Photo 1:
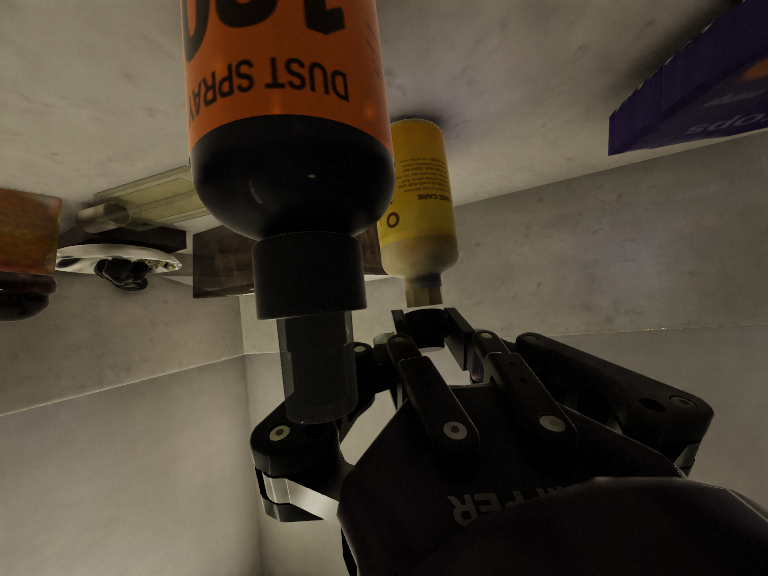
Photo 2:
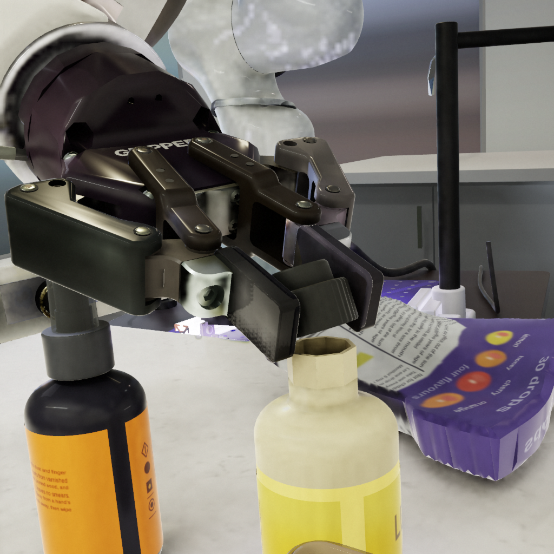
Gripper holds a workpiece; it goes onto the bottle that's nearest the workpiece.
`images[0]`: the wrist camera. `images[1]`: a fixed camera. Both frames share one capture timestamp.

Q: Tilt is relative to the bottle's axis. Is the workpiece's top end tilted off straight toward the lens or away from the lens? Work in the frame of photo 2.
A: Away from the lens, 13 degrees.

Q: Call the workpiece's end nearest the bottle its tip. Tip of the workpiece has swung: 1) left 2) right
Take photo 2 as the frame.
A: 2

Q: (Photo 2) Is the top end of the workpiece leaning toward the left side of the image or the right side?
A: Left side

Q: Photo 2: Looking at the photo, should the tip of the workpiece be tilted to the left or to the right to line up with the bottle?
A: To the left.

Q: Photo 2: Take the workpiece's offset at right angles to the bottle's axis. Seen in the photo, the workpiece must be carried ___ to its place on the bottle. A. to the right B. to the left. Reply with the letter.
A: A

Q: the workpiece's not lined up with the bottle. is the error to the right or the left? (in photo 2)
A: to the left

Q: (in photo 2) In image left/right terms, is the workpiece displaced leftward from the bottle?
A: Yes

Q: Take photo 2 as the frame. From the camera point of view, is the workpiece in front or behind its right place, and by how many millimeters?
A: In front, 1.5 mm
